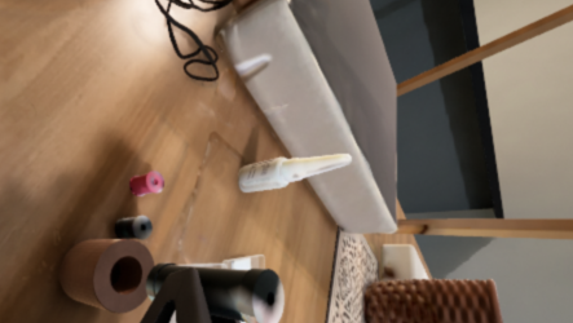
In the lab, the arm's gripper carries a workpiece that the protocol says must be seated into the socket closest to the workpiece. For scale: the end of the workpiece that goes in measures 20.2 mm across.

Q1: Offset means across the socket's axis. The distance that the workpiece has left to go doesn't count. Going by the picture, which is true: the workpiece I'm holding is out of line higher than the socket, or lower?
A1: lower

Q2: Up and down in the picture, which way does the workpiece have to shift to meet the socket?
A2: Up

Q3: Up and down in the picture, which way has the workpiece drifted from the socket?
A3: Down
